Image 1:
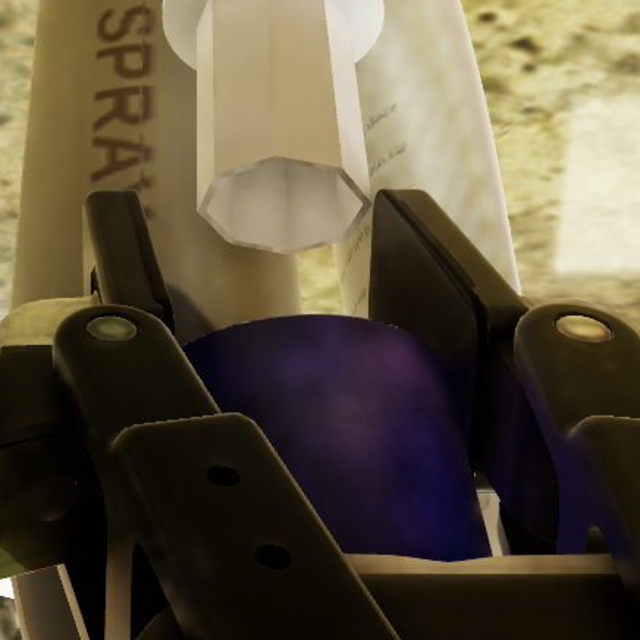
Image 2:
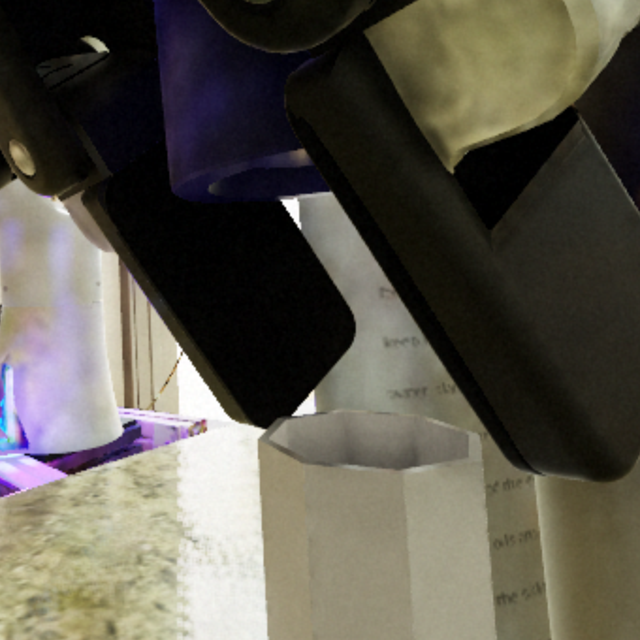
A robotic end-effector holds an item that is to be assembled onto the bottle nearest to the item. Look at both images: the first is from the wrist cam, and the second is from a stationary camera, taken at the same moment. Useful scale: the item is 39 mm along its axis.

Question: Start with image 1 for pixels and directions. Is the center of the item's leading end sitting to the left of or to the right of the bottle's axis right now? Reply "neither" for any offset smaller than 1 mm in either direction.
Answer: neither

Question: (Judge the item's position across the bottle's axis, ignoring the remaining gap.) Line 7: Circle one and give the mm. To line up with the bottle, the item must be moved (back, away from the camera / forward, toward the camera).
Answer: Back, away from the camera, 4 mm

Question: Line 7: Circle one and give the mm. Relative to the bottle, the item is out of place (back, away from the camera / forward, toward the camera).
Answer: Forward, toward the camera, 4 mm

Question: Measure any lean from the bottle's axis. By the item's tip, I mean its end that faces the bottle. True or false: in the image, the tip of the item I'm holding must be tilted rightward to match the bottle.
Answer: True

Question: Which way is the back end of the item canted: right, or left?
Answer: It's canted right.
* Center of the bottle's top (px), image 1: (282, 207)
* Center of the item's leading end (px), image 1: (292, 387)
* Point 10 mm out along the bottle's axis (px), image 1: (286, 270)
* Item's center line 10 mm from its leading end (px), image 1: (306, 470)
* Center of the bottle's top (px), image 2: (367, 436)
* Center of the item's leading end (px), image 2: (332, 175)
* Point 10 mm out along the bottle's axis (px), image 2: (361, 344)
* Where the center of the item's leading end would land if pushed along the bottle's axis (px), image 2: (349, 444)
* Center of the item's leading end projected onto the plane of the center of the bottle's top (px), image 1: (280, 191)
